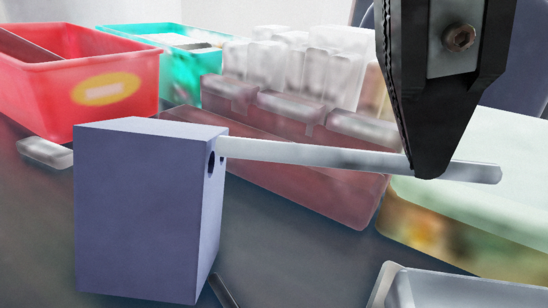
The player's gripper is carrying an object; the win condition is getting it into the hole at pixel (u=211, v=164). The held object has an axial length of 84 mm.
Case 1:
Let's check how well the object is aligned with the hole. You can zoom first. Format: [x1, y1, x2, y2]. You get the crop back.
[180, 70, 320, 210]
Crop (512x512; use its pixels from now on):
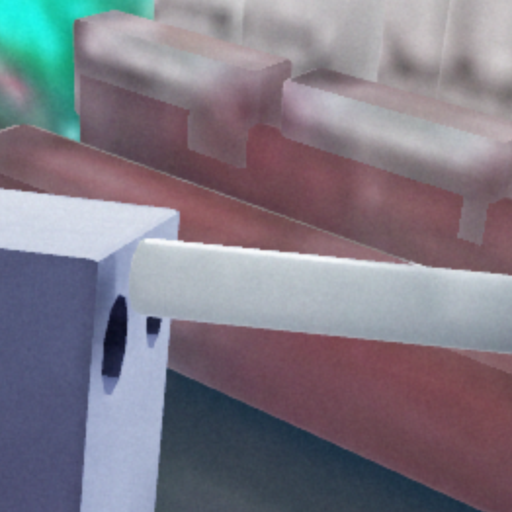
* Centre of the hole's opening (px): (115, 344)
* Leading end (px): (135, 276)
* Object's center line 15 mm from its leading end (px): (314, 294)
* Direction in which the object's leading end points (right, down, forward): [-0.99, -0.10, 0.02]
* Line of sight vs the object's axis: 78 degrees
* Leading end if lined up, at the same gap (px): (140, 347)
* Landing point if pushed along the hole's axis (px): (108, 273)
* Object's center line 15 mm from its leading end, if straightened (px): (313, 297)
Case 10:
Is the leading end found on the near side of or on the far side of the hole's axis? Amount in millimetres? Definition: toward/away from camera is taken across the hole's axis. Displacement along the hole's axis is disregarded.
6 mm to the near side
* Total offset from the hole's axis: 9 mm
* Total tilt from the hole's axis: 1 degree
